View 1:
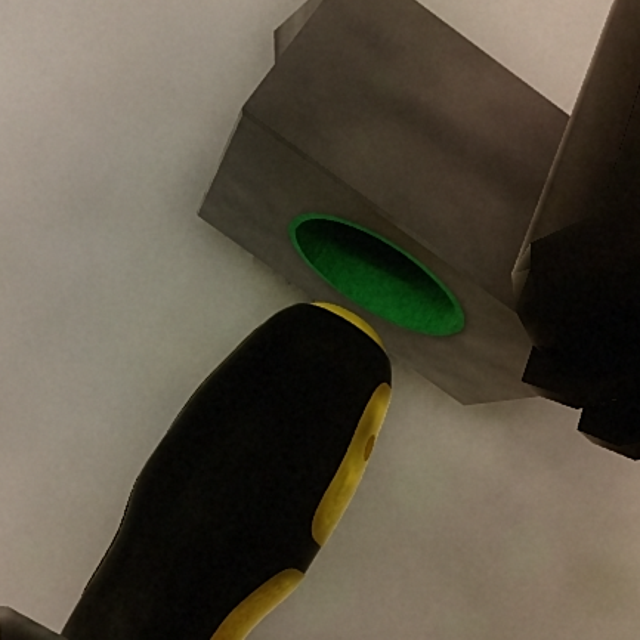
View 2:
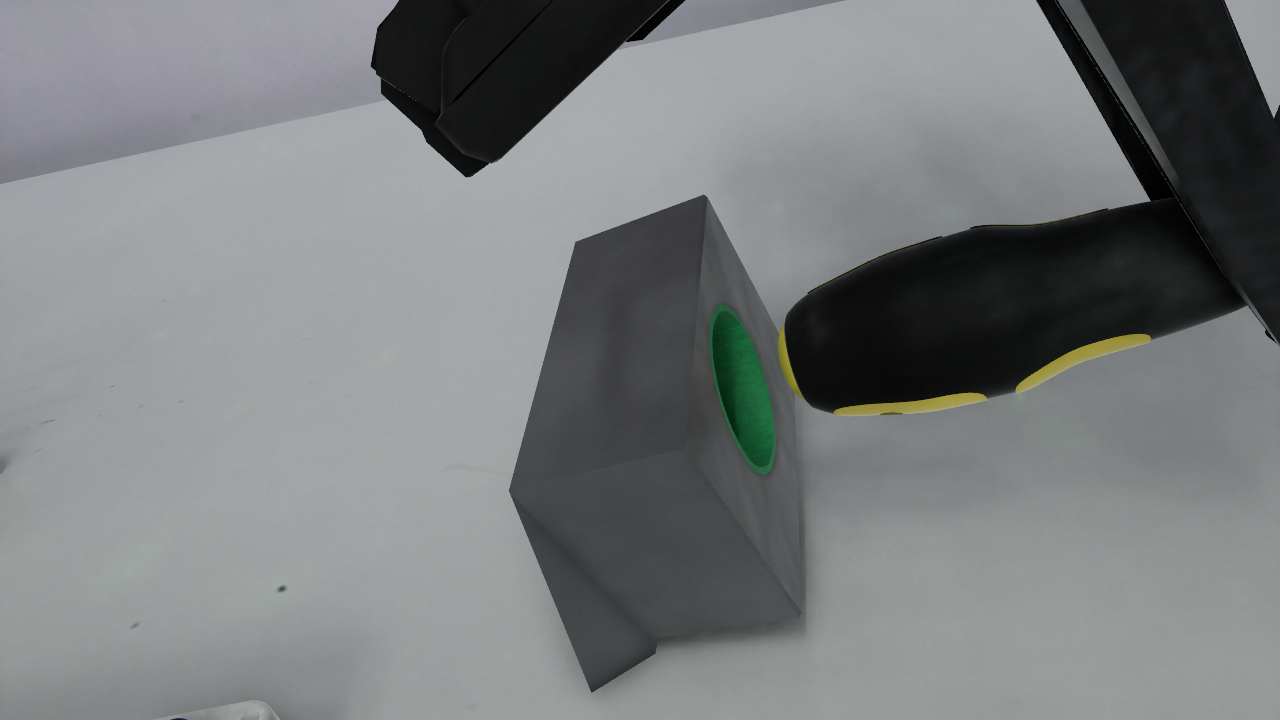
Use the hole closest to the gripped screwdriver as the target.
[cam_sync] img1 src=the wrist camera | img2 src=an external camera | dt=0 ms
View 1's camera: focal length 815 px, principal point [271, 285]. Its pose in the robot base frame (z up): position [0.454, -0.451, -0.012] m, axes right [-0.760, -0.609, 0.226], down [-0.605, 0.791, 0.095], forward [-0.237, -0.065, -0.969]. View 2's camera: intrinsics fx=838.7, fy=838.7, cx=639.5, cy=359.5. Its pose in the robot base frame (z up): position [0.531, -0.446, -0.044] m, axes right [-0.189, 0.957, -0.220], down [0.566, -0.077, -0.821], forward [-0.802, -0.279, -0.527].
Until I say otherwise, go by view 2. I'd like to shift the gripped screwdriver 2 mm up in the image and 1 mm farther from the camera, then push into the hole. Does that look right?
Not yet. That move goes the wrong way. Move the gripped screwdriver 2 mm down in the image and 1 mm farther from the camera. Then push it straight in.
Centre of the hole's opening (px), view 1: [373, 277]
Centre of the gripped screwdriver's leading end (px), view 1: [353, 318]
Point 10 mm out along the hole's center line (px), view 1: [338, 331]
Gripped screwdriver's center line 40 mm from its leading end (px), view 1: [194, 563]
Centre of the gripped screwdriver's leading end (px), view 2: [782, 364]
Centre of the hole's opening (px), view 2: [744, 388]
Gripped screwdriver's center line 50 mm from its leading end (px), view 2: [1114, 279]
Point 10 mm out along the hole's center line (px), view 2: [800, 373]
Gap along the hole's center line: 8 mm
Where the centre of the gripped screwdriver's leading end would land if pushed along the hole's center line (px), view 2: [738, 376]
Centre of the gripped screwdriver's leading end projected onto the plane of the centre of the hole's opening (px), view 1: [381, 275]

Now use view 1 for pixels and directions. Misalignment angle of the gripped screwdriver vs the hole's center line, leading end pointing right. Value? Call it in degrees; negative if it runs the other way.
0

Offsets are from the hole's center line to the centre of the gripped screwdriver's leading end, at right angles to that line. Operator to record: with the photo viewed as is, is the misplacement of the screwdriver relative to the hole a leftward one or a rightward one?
Rightward
